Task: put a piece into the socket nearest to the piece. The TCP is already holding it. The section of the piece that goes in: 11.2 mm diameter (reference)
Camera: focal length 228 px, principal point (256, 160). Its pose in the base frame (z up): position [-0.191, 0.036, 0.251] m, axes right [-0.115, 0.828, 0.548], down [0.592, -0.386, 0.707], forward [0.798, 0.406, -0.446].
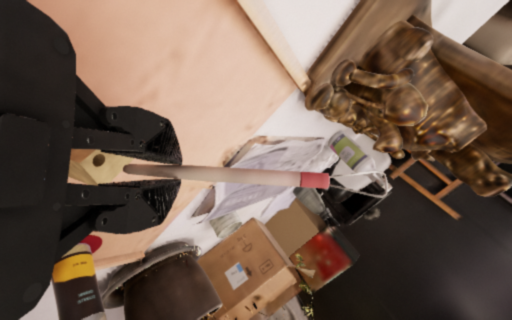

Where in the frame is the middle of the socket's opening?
(98, 160)
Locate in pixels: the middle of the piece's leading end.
(125, 168)
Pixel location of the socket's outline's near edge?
(93, 158)
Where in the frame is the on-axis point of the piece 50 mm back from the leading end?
(182, 172)
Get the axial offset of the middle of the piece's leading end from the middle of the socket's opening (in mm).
31.7 mm
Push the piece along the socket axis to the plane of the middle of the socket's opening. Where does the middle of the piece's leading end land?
(96, 158)
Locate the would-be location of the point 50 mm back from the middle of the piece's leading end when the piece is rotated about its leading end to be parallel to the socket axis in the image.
(174, 186)
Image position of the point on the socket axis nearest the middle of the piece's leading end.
(127, 170)
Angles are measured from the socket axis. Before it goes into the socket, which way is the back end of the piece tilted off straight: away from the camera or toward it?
The back end is tilted 6.9° away from the camera.
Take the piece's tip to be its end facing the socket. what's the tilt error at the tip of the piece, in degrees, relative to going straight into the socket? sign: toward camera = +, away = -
+6.9°
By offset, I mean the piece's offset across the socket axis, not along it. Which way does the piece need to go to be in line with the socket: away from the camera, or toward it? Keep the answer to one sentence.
It needs to go away from the camera.
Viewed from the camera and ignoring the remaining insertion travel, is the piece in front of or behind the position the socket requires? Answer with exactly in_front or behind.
in_front
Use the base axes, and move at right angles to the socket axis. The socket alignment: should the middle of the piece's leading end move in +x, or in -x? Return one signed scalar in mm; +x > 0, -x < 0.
2.6
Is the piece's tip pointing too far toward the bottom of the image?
Yes
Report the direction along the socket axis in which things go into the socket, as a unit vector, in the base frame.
[0.15, -0.57, -0.81]
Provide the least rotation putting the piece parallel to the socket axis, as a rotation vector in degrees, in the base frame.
[16, 1, 2]
